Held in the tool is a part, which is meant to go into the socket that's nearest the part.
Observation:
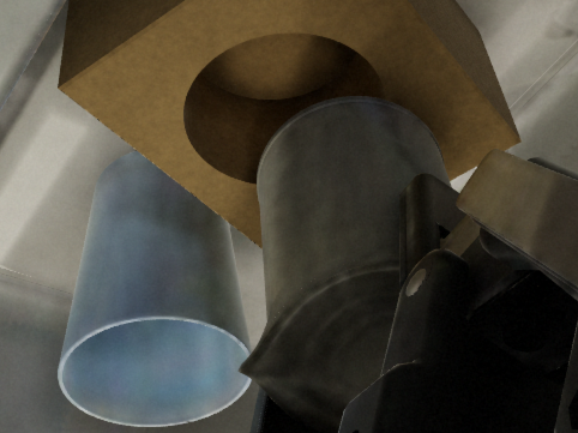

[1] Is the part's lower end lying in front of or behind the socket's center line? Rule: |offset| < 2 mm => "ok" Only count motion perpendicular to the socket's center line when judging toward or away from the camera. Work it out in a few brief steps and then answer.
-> Leading end at (350, 179), socket at (285, 114)
Gap along the axis ≈ 9.1 mm
Pushed straight in, it lands at (345, 152)
Its miss has a component of 46.6 px away from the viewer
Scale that way ≈ 3.15 px/mm
Offset = 46.6 / 3.15 = 14.8 mm
So: Behind
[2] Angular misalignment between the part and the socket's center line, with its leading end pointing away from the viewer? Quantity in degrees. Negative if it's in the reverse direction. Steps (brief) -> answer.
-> If it were straight, the part would be seen about 46° from end-on
It's seen about 32° from end-on
Its back end leans 46 - 32 = 14° toward the viewer, so its leading end points away from the viewer
So: 14
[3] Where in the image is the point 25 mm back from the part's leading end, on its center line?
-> (363, 242)
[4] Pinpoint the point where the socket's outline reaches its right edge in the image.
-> (385, 98)
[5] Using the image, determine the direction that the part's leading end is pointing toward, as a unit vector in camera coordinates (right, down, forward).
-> [-0.10, -0.49, 0.86]
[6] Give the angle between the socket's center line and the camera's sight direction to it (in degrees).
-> 42
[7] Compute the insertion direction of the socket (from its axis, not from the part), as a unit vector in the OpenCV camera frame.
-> [-0.13, -0.68, 0.72]
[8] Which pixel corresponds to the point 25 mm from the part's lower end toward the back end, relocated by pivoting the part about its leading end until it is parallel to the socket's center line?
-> (366, 262)
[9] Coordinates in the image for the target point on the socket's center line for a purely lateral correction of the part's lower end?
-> (289, 142)
